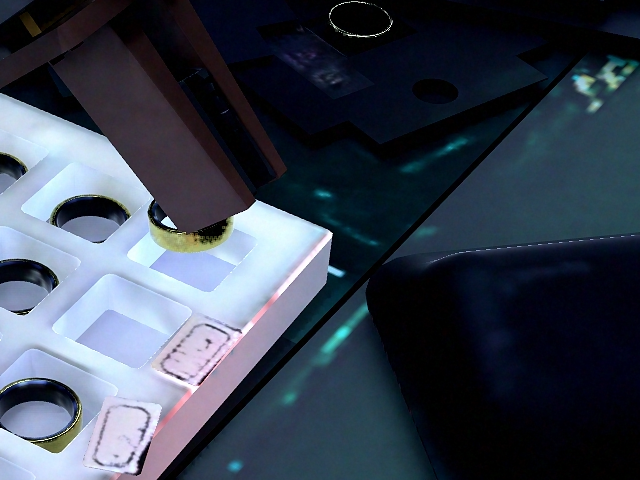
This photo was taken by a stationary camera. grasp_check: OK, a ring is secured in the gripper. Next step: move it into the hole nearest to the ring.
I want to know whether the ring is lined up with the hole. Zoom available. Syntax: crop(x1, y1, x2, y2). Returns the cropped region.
crop(0, 110, 270, 380)
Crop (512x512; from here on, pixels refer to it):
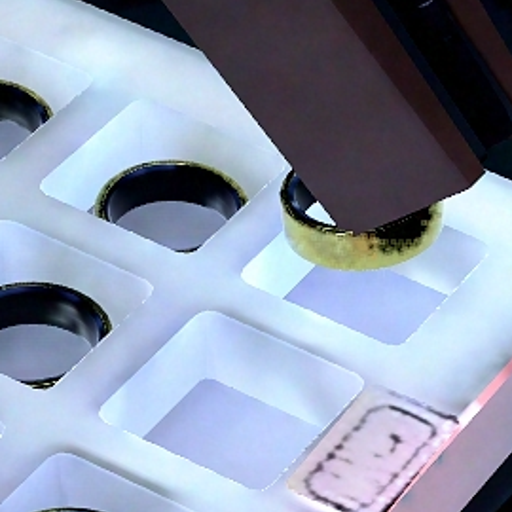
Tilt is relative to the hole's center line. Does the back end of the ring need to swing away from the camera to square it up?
No
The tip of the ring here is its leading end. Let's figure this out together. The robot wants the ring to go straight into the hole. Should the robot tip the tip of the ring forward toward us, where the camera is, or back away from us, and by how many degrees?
Back away from us, 4.1 degrees.
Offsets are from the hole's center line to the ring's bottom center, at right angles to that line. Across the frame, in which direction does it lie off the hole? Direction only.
left
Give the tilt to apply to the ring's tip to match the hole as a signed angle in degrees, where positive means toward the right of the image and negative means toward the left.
-7.7°
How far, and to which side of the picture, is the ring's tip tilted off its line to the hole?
7.7° to the right
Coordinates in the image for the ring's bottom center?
(364, 226)
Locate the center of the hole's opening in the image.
(366, 262)
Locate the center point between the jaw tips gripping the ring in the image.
(442, 171)
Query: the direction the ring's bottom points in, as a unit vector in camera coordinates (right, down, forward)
[0.04, 0.81, 0.58]
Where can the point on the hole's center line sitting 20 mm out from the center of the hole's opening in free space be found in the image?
(373, 155)
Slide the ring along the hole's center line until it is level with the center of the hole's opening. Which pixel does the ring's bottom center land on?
(361, 263)
